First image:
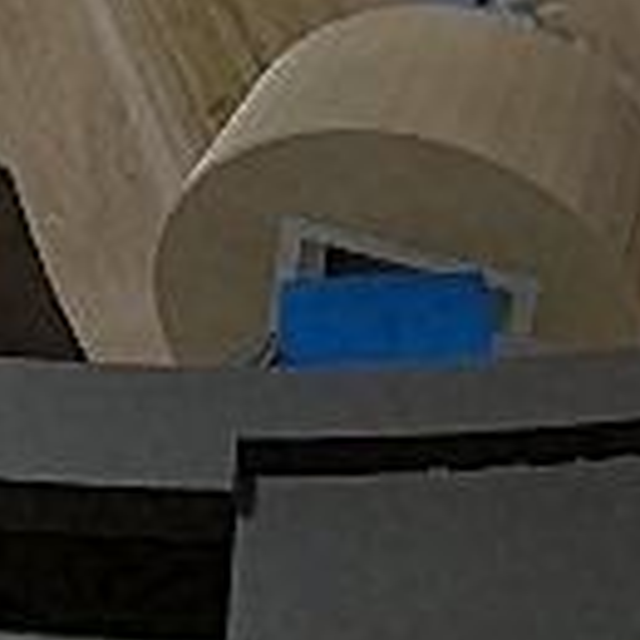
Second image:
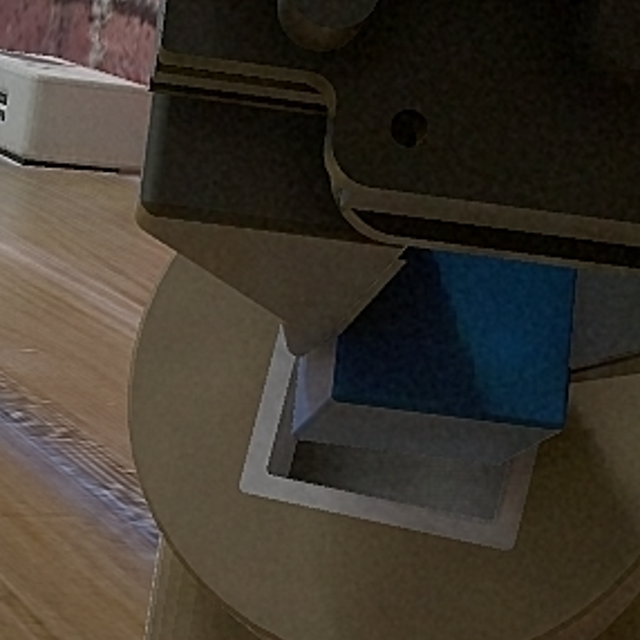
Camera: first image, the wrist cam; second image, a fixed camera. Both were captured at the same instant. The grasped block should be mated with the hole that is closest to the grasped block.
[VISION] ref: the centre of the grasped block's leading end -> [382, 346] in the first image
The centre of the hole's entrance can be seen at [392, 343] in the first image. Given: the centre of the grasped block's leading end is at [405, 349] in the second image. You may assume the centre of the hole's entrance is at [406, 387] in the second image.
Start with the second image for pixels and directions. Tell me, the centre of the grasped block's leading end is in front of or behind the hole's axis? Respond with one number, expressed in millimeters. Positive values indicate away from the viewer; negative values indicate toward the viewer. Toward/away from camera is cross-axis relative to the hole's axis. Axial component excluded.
3.2
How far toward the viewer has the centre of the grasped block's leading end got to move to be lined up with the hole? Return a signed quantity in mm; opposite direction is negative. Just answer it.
3.2
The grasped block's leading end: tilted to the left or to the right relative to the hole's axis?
Left
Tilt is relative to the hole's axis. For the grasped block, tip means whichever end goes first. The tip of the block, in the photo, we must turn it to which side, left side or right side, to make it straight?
right
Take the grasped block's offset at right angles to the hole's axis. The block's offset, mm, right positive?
1.2 mm
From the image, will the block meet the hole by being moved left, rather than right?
Yes
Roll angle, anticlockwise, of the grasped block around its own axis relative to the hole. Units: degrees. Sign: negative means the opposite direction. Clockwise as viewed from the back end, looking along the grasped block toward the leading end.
8
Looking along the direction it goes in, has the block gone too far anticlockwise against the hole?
Yes
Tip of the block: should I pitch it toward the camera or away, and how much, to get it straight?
Toward, 8°
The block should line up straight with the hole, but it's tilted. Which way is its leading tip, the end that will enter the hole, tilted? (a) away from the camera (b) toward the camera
a
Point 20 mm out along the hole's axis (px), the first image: [348, 447]
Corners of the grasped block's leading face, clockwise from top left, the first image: [277, 276], [484, 266], [479, 406], [288, 415]
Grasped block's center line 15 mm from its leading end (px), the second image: [437, 320]
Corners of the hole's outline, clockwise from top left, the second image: [321, 256], [549, 298], [494, 523], [265, 473]
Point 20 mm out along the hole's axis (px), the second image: [392, 342]
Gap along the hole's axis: 4.6 mm
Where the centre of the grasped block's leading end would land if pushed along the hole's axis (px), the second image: [408, 359]
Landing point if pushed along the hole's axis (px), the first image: [392, 324]
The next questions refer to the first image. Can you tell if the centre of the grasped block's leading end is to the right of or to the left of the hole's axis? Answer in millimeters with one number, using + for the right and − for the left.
-1.0
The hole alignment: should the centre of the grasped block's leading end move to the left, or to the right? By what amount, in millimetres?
1.0 mm right
